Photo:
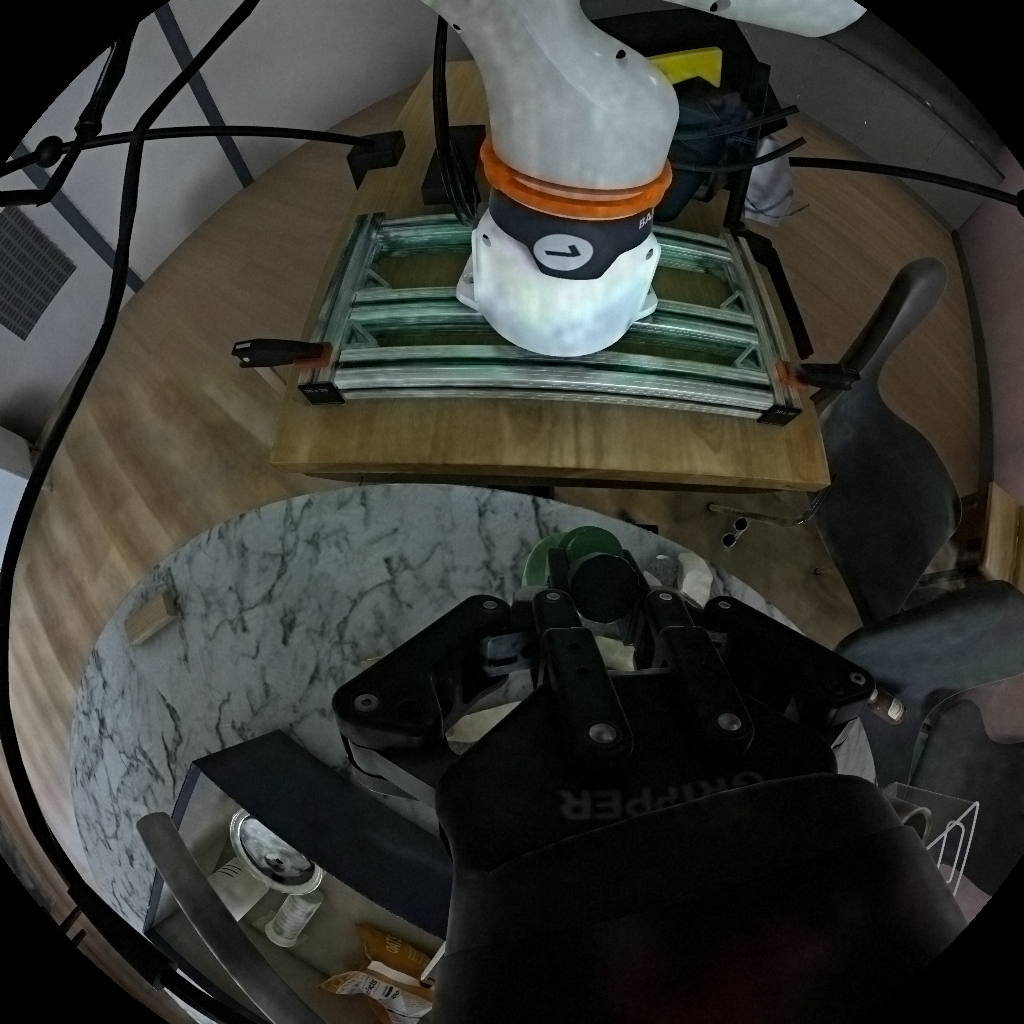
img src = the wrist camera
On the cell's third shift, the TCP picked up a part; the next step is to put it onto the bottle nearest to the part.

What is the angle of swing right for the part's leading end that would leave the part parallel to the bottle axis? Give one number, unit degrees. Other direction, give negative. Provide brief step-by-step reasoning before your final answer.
Leading end at (597, 584)
10 mm back along its center line: (602, 588)
If it were straight, that would be at (603, 582)
The difference has a component of 0.6 px left
At about 3.01 px/mm, that's 0.6 / 3.01 = 0.2 mm
Its rear end leans asin(0.2 / 10) = 1° that way, so its leading end points right
Answer: -1

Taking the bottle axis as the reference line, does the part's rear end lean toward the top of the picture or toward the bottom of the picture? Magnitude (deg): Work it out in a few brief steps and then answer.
Leading end at (597, 584)
10 mm back along its center line: (602, 588)
If it were straight, that would be at (603, 582)
The difference has a component of 5.5 px toward the bottom of the picture
At about 3.08 px/mm, that's 5.5 / 3.08 = 1.8 mm
Its rear end leans asin(1.8 / 10) = 10° that way, so its leading end points toward the top of the picture
Answer: Down, 10°

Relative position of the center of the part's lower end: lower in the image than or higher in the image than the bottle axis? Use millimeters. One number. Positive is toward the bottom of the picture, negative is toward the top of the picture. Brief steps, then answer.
Leading end at (597, 584), bottle at (596, 554)
Gap along the axis ≈ 6.3 mm
Pushed straight on, it lands at (593, 585)
Its miss has a component of 31.0 px toward the bottom of the picture
Scale that way ≈ 2.74 px/mm
Offset = 31.0 / 2.74 = 11.3 mm
Answer: 11.3

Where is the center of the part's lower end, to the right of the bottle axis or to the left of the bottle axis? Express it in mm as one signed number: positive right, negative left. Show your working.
Leading end at (597, 584), bottle at (596, 554)
Gap along the axis ≈ 6.3 mm
Pushed straight on, it lands at (593, 585)
Its miss has a component of 4.1 px left
Scale that way ≈ 2.69 px/mm
Offset = 4.1 / 2.69 = 1.5 mm
Answer: -1.5

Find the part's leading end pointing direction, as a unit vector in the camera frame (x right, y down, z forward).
[0.02, 0.05, 1.00]

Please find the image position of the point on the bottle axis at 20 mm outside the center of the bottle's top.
(608, 546)
